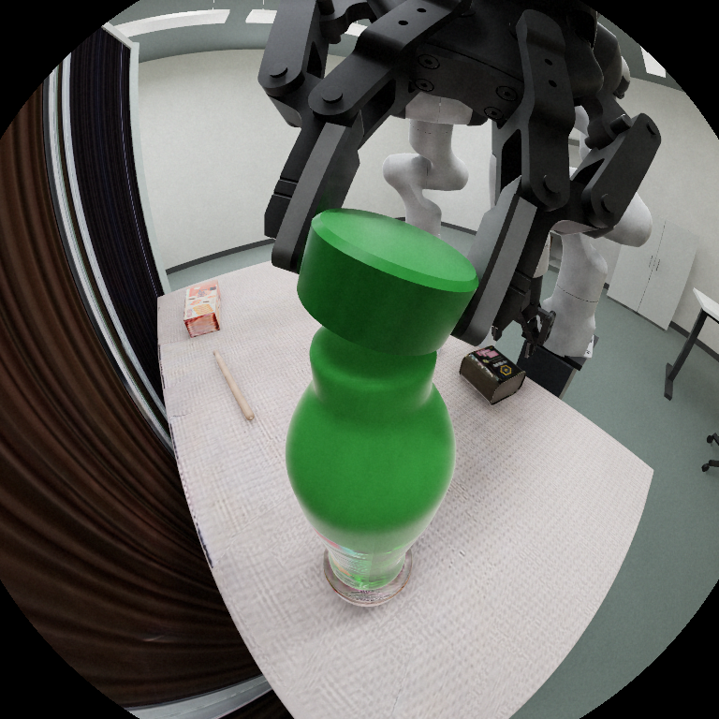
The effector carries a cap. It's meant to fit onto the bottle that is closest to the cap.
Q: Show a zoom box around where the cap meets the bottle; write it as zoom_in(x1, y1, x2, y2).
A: zoom_in(270, 230, 490, 450)
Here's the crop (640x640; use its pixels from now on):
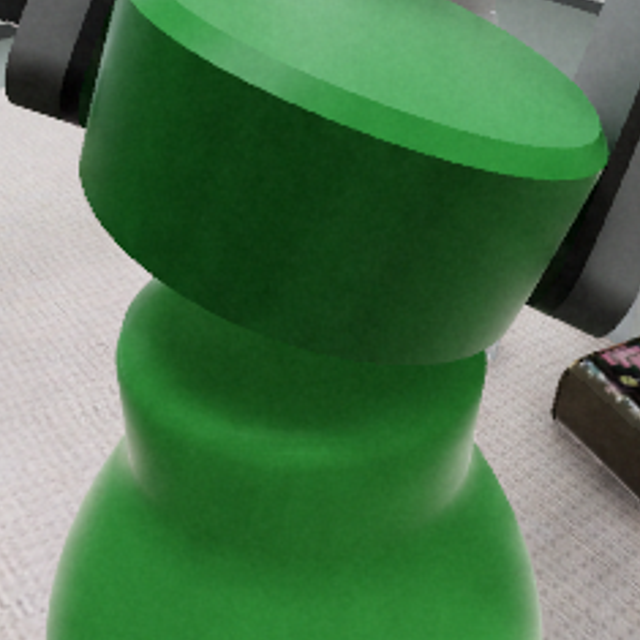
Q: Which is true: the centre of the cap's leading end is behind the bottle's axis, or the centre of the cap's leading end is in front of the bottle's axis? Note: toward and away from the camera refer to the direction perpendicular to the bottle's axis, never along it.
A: Behind
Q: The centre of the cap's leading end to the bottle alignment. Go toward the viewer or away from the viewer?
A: Toward
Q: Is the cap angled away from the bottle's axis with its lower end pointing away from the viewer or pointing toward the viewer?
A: Away
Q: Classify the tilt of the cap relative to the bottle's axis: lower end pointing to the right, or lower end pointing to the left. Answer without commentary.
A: Left
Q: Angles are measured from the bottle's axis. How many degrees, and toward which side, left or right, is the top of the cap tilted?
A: 18 degrees, right
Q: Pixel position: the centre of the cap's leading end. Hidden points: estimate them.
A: (310, 204)
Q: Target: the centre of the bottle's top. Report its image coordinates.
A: (301, 319)
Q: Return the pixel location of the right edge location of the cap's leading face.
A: (515, 270)
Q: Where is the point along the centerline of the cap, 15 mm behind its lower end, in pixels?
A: (372, 48)
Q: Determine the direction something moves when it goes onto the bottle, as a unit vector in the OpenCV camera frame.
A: [0.01, 0.79, 0.61]
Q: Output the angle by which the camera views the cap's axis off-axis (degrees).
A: 62 degrees
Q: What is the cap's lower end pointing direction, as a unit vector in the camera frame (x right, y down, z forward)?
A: [-0.29, 0.71, 0.64]
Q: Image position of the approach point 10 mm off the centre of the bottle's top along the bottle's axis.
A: (303, 220)
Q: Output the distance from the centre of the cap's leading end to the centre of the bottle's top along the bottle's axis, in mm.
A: 10.1 mm
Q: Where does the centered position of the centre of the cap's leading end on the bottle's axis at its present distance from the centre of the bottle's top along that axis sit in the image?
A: (303, 219)
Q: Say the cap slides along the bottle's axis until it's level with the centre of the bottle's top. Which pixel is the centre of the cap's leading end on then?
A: (308, 302)
